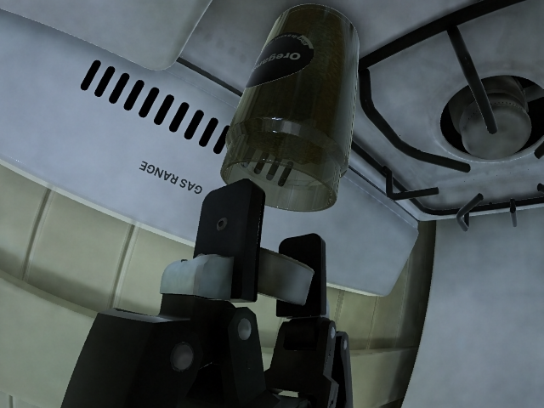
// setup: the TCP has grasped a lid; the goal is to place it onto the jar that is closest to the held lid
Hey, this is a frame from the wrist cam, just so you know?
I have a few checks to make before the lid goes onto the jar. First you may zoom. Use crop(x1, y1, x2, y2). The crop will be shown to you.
crop(190, 60, 450, 320)
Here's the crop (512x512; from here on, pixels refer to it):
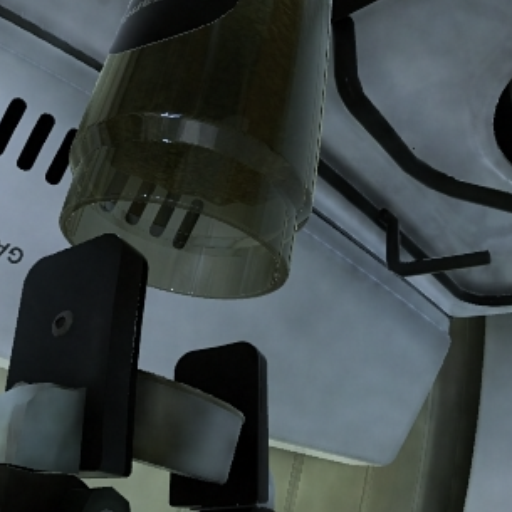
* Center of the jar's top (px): (171, 256)
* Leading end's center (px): (133, 388)
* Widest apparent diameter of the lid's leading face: 231 px
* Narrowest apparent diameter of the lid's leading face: 35 px
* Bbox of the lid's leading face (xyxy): [25, 345, 245, 421]
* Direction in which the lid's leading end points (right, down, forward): [0.28, -0.89, 0.35]
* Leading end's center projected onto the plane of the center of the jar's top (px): (159, 290)

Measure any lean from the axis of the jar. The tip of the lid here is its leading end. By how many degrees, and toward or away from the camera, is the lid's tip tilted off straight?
3 degrees, away from the camera.

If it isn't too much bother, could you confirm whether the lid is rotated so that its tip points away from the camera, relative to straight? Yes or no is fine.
Yes

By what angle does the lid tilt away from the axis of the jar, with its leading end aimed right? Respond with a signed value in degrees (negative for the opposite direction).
3

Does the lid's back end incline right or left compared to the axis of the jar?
Left

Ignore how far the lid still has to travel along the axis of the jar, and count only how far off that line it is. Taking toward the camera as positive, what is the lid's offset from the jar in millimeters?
-20.5 mm
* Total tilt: 4°
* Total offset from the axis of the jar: 20.5 mm
